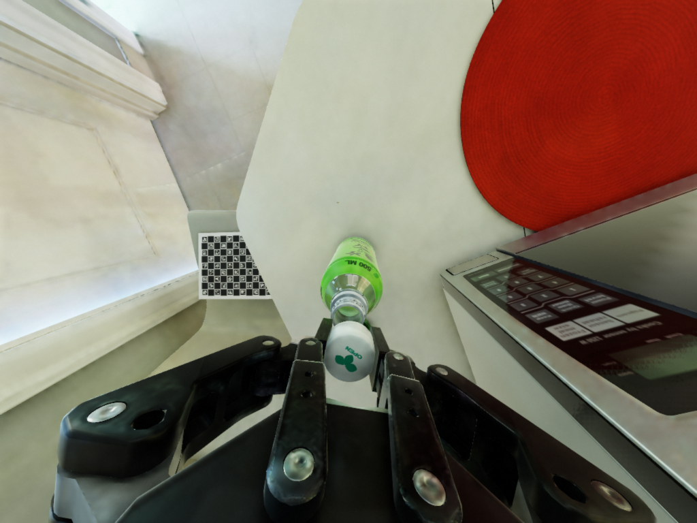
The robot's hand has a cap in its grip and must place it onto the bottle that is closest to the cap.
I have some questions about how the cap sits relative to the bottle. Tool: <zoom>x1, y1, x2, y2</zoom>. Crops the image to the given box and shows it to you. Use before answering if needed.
<zoom>310, 260, 410, 360</zoom>
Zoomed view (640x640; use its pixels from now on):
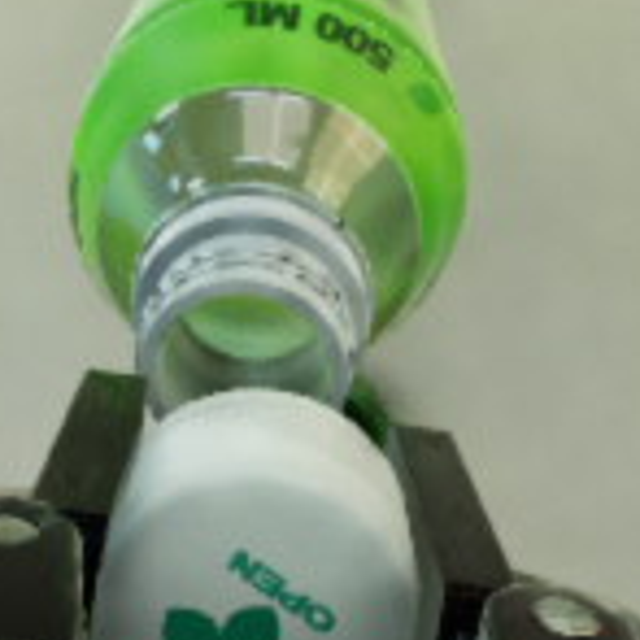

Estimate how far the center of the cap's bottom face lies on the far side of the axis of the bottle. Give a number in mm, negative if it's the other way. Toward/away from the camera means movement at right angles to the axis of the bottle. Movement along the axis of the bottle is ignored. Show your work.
Leading end at [257, 527], bottle at [243, 374]
Gap along the axis ≈ 26.7 mm
Pushed straight on, it lands at [269, 382]
Its miss has a component of 4.4 px away from the camera
Scale that way ≈ 7.42 px/mm
Offset = 4.4 / 7.42 = 0.6 mm
Answer: 0.6

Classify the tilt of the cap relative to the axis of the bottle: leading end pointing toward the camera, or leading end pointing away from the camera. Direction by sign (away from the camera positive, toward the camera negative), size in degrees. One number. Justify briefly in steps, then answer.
Leading end at [257, 527]
10 mm back along its center line: [255, 583]
If it were straight, that would be at [250, 598]
The difference has a component of 14.2 px toward the camera
At about 9.15 px/mm, that's 14.2 / 9.15 = 1.6 mm
Its tail end leans asin(1.6 / 10) = 9° that way, so its leading end points away from the camera
Answer: 9

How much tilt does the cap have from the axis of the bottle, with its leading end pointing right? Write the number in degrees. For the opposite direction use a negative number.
-1

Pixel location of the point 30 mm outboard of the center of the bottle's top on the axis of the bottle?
[222, 540]

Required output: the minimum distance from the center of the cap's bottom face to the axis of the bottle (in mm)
3.3 mm
